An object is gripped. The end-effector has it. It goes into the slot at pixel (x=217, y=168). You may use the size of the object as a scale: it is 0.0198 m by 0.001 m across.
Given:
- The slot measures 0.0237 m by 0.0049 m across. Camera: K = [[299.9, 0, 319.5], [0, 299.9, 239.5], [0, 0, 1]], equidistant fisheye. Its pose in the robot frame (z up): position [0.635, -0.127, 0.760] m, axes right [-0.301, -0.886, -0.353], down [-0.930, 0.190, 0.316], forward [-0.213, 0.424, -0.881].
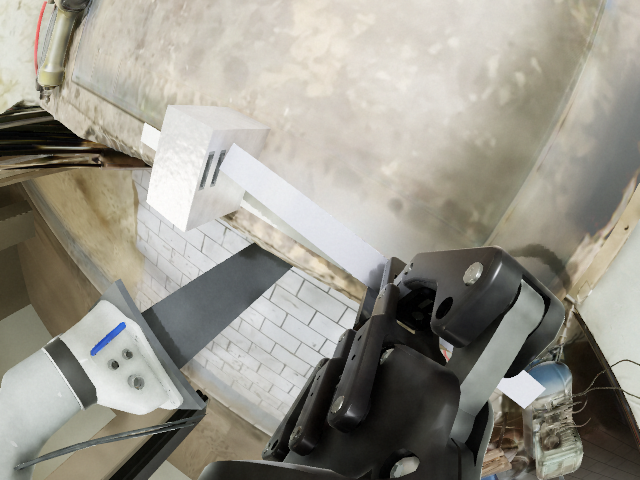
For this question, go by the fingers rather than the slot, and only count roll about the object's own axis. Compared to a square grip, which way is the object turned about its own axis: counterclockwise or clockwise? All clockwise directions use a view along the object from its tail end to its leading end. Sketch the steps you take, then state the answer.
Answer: Across its leading end, its midline runs from [219, 168] to [233, 143]
Square in the fingers, that would run from [221, 168] to [232, 143]
So it's rolled about 11° clockwise
So: clockwise
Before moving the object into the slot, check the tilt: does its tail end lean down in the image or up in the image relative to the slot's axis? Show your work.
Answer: Leading end at [226, 156]
50 mm back along its center line: [282, 199]
If it were straight, that would be at [287, 192]
The difference has a component of 8.3 px down in the image
At about 1.68 px/mm, that's 8.3 / 1.68 = 4.9 mm
Its tail end leans asin(4.9 / 50) = 6° that way, so its leading end points up in the image
So: down
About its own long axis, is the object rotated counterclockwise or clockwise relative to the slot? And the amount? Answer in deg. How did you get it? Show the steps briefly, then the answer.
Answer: Across its leading end, its midline runs from [219, 168] to [233, 143]
Matched to the slot, that would run from [221, 168] to [231, 143]
So it's rolled about 12° clockwise
So: 12° clockwise
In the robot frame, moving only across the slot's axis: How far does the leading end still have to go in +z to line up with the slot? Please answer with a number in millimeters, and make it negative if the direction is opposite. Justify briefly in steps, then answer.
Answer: Move down in the image ≈ 10.1 mm, along [-0.64, 0.65, 0.41]
Move away from the camera ≈ 3.3 mm, along [-0.29, 0.29, -0.91]
z: 10.1 × 0.41 + 3.3 × -0.91 = 1.1 mm
So: 1.1
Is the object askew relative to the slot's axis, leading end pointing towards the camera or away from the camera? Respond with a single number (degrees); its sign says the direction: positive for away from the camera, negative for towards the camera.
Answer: 1
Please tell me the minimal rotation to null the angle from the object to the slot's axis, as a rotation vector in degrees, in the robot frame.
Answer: [2, -2, 5]
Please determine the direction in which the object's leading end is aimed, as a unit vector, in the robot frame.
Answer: [0.77, 0.64, -0.05]
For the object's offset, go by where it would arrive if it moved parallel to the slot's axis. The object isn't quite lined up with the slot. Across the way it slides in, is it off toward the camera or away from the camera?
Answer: toward
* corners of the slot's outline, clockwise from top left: [220, 153], [225, 152], [215, 183], [210, 184]
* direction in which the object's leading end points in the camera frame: [-0.78, -0.61, 0.15]
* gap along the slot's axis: 2.7 mm
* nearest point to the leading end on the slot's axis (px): [220, 170]
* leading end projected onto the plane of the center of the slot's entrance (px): [223, 154]
